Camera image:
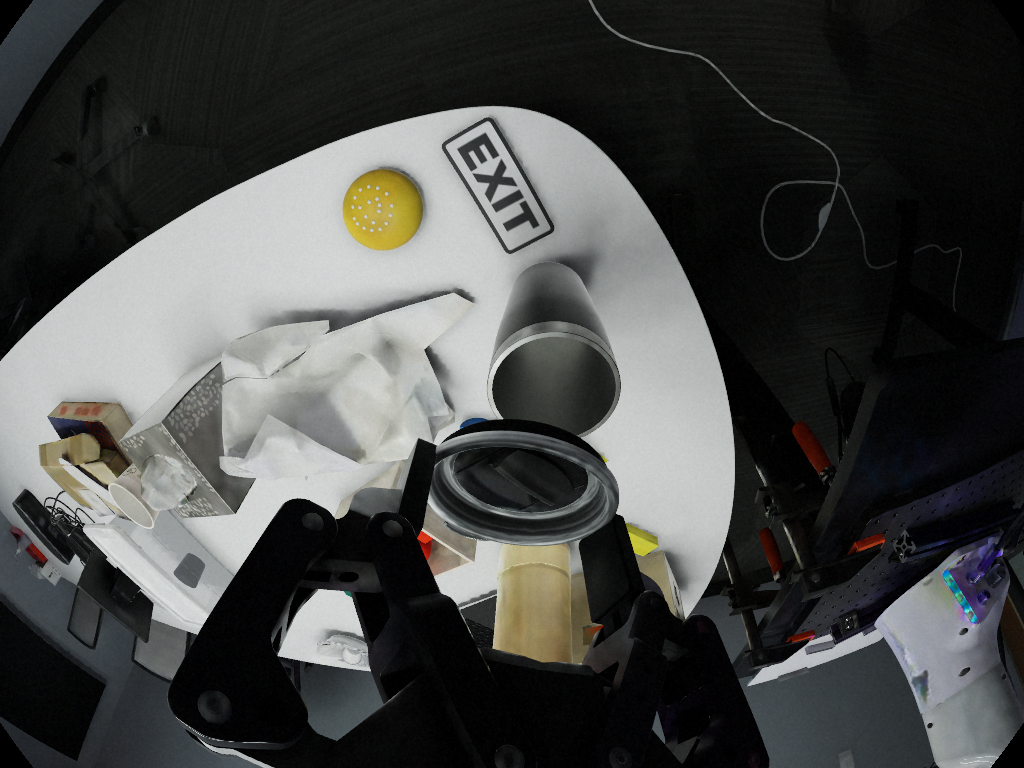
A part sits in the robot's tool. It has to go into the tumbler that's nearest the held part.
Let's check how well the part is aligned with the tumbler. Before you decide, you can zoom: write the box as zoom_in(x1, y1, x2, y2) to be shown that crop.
zoom_in(250, 180, 660, 590)
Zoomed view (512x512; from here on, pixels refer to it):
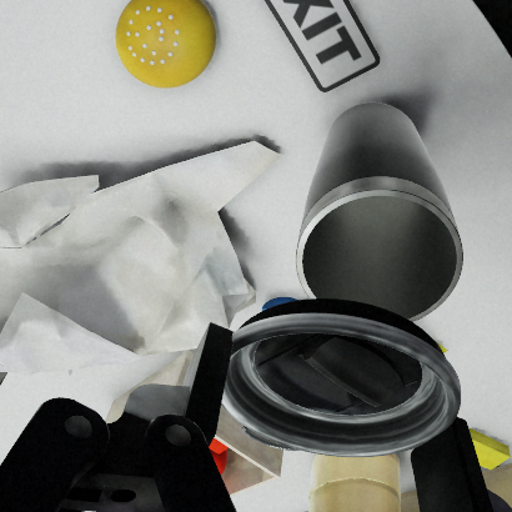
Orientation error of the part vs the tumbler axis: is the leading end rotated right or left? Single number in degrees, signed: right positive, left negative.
5
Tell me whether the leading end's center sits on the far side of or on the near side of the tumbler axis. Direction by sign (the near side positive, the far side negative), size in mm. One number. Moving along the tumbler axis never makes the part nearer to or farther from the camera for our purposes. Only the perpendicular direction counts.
14.4
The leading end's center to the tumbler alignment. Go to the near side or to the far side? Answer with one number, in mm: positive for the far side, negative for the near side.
14.4
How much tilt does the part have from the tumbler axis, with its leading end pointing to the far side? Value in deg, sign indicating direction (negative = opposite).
-10
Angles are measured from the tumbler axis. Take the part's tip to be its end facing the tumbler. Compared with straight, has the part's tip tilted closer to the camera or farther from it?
Closer to the camera.
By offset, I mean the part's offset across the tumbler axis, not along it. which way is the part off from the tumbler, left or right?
left
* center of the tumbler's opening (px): (379, 265)
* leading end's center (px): (338, 369)
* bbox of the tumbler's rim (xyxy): [302, 195, 456, 323]
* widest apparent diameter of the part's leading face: 219 px
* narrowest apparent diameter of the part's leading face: 124 px
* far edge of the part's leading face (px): (342, 421)
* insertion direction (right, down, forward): [0.05, -0.55, 0.83]
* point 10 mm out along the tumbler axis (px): (380, 279)
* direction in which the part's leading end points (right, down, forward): [0.13, -0.68, 0.72]
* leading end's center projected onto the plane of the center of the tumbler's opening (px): (344, 236)
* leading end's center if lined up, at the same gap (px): (385, 401)
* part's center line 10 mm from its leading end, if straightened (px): (336, 394)
